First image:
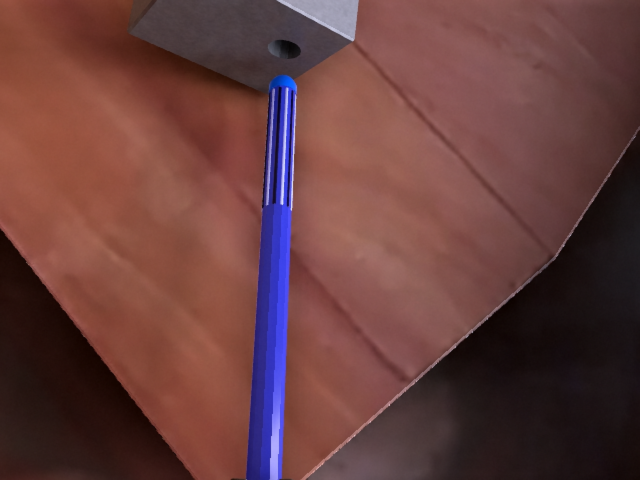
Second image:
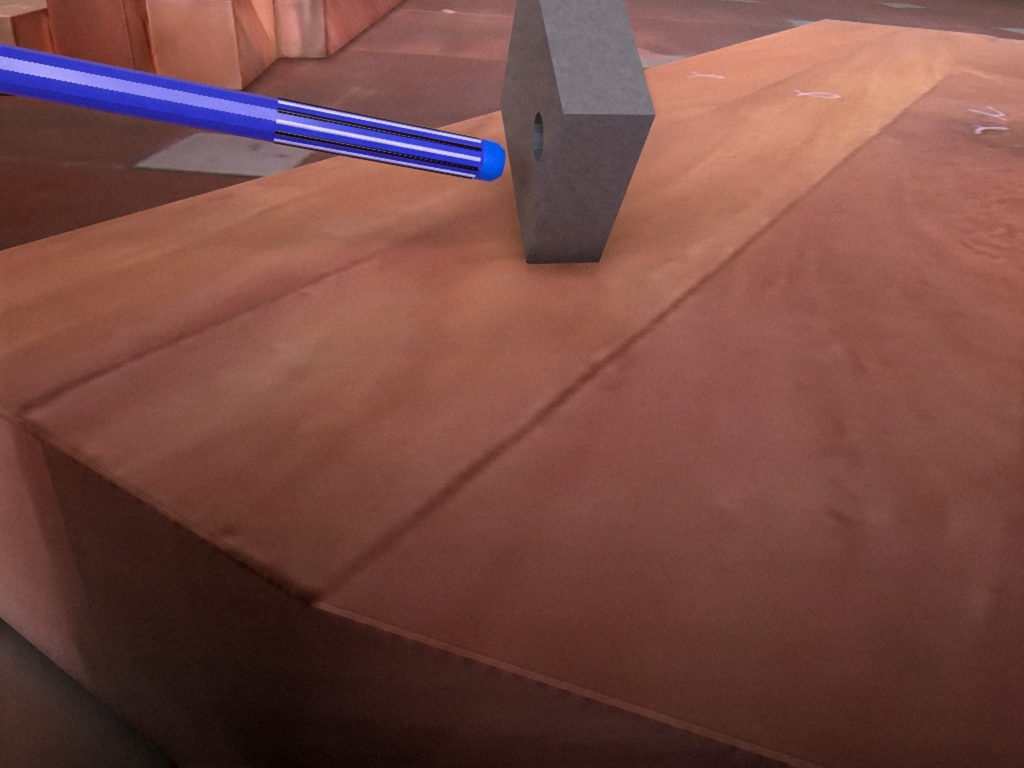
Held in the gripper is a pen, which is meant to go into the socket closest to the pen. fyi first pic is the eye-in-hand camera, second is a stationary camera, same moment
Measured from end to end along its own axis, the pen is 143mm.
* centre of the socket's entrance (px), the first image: [284, 49]
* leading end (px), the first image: [283, 81]
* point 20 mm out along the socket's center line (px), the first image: [273, 123]
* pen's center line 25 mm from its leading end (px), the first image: [278, 166]
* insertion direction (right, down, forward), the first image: [0.11, -0.96, 0.27]
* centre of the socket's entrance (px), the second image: [538, 137]
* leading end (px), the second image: [500, 163]
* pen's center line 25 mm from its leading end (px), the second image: [353, 135]
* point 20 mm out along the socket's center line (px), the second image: [419, 137]
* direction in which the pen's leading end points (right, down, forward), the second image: [0.94, 0.09, 0.34]
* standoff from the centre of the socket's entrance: 6.4 mm
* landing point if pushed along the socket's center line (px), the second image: [537, 163]
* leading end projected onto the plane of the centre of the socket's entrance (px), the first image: [286, 59]
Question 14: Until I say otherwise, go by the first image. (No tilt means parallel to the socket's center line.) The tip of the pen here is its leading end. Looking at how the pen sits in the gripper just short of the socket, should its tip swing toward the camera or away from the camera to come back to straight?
Its tip should swing 12° toward the camera.
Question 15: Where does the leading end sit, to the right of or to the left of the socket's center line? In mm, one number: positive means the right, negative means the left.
0.8
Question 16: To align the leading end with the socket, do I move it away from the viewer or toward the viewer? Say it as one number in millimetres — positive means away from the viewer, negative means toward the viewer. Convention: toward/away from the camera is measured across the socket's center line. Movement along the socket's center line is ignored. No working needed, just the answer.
-4.2
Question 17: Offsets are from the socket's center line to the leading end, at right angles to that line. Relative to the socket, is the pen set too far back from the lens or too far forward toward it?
Too far back from the lens, 4.2 mm.
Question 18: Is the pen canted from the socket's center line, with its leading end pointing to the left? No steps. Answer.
yes
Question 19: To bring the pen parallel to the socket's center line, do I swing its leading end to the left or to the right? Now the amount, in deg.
4° right
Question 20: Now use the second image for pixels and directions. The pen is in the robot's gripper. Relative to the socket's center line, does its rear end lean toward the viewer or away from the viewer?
toward
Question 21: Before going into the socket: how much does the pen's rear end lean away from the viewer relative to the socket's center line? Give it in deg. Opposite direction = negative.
-7
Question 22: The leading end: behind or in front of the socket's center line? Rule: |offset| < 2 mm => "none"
none
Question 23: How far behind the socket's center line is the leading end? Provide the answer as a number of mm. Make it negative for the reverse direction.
0.5
